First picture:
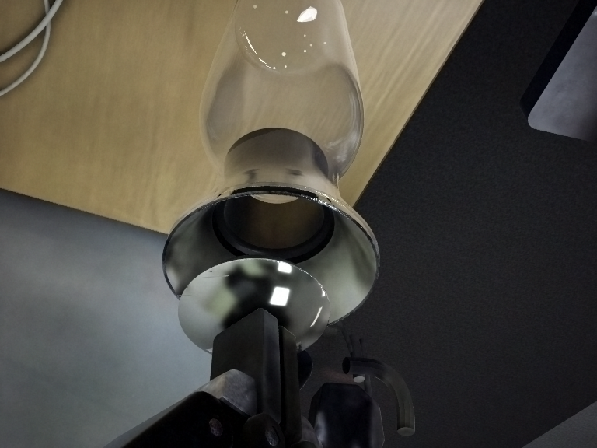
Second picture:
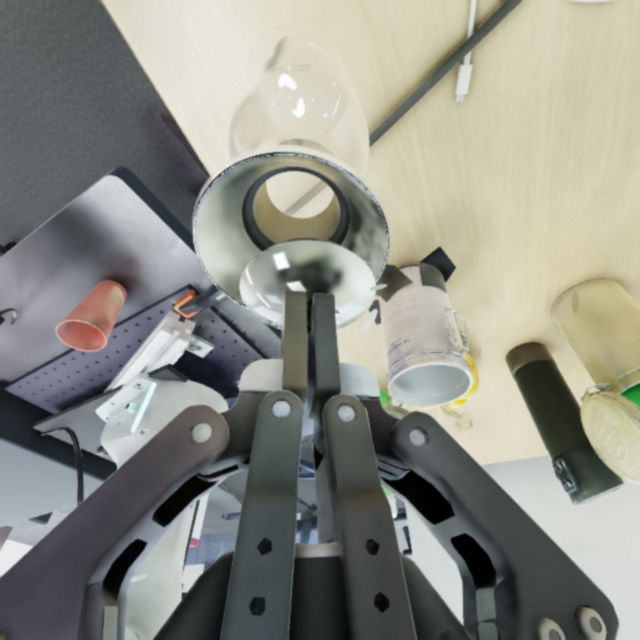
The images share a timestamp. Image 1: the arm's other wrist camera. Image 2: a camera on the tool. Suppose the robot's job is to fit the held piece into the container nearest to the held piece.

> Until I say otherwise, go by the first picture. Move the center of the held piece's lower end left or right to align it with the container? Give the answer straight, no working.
right
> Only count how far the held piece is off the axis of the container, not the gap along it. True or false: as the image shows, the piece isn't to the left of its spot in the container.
False
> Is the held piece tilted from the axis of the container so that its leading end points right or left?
left
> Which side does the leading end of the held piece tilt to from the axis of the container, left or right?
left
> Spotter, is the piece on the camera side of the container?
Yes
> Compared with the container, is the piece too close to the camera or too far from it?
Too close
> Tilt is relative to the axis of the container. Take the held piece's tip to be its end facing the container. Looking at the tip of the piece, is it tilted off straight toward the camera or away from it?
Away
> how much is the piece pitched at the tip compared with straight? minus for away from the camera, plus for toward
-6°
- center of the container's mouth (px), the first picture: (272,273)
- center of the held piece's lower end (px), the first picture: (255,299)
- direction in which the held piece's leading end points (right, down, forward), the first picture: [-0.06, -0.61, 0.79]
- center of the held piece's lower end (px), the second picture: (308,280)
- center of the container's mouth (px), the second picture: (290,251)
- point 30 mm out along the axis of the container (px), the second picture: (285,299)
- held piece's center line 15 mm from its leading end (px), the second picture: (307,310)
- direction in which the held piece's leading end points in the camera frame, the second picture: [-0.01, -0.79, 0.62]
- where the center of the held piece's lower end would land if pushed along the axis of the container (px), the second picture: (309,254)
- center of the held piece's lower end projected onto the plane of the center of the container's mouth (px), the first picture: (258,262)
